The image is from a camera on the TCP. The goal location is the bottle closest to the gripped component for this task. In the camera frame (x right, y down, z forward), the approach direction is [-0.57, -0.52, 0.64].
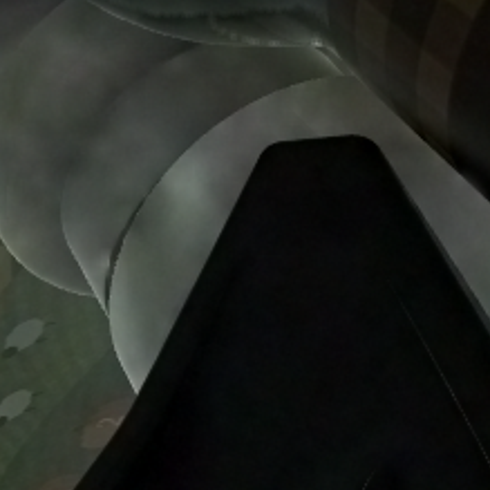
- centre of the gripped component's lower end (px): [301, 251]
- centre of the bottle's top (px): [266, 234]
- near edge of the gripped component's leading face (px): [207, 126]
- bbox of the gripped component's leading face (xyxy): [107, 75, 461, 412]
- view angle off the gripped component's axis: 46°
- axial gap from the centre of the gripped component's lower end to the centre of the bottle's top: 0.0050 m
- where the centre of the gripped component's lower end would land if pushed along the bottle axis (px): [280, 224]

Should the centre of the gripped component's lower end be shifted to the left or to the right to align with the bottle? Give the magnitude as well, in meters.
left, 0.0020 m

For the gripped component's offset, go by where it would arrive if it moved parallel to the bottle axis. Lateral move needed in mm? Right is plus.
-2.0 mm

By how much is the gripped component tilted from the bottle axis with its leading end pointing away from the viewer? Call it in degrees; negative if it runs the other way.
9

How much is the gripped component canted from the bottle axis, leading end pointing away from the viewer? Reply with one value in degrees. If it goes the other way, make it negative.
9
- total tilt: 9°
